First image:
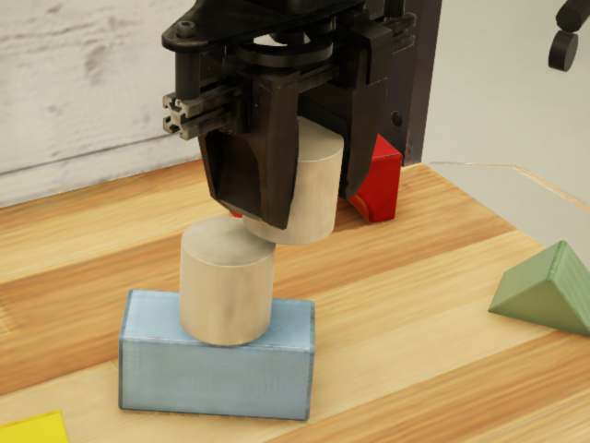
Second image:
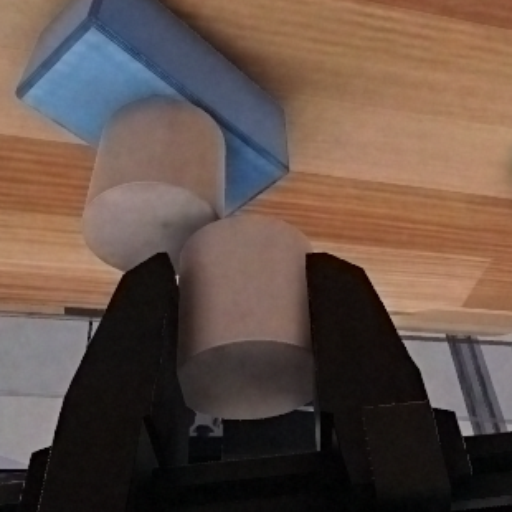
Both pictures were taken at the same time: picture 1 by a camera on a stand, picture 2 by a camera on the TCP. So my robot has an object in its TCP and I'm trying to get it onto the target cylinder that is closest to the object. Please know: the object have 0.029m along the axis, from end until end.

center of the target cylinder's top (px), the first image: (228, 239)
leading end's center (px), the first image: (288, 221)
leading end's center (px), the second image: (247, 259)
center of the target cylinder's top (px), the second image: (154, 234)
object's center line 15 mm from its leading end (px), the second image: (249, 318)
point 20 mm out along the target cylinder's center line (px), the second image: (144, 313)
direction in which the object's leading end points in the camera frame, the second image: [-0.11, -0.70, 0.70]
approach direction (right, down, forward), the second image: [-0.11, -0.69, 0.72]
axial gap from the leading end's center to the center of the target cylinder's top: 2.4 mm
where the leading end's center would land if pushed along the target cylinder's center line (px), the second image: (247, 251)
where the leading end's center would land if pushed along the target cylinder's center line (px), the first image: (287, 227)
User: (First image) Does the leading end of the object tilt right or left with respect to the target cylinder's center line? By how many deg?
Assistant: 1° left
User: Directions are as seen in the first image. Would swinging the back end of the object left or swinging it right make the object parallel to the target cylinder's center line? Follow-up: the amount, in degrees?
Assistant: 1° left
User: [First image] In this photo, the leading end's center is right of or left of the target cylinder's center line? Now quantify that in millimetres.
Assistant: 17.7 mm right
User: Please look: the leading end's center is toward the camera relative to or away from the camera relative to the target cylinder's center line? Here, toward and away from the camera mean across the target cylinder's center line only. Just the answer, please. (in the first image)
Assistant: away
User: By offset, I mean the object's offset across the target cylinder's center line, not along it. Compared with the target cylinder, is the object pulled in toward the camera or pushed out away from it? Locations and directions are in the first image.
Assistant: Pushed out
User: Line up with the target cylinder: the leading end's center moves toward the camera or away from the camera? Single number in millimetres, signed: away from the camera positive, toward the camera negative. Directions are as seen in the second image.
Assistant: -4.3
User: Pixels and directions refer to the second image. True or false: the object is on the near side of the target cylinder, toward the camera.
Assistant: False
